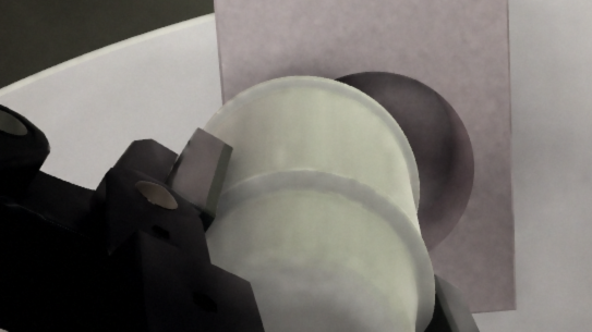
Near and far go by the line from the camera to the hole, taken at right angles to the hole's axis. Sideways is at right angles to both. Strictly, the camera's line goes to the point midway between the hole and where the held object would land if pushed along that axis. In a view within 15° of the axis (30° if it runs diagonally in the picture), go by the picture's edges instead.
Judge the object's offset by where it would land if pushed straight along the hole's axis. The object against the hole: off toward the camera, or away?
toward the camera

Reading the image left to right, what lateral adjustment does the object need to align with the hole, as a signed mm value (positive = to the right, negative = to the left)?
+15 mm

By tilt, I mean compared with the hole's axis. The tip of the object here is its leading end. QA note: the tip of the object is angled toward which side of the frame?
Right

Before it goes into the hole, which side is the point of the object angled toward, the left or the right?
It's angled toward the right.

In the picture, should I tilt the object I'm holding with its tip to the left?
Yes
